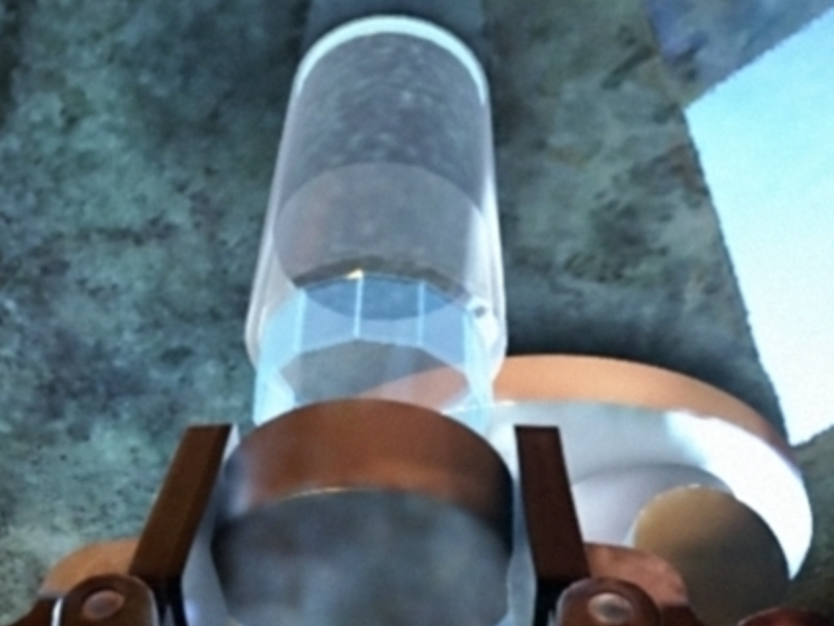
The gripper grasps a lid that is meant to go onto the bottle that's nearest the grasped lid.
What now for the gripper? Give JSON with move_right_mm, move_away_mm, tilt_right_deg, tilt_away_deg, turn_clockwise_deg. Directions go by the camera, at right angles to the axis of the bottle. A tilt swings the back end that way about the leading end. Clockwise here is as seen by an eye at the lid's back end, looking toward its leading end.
{"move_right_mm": -0.1, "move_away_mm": -0.4, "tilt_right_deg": 0, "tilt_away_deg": 6, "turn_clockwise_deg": 0}
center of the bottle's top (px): (371, 414)
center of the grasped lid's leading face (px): (367, 500)
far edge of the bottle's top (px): (367, 481)
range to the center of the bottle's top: 14.5 cm
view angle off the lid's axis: 51°
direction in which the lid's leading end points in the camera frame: [0.00, -0.78, 0.63]
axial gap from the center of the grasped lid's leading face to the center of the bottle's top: 15.3 mm
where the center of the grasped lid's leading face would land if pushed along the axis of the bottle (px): (371, 416)
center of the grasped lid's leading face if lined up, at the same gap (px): (366, 498)
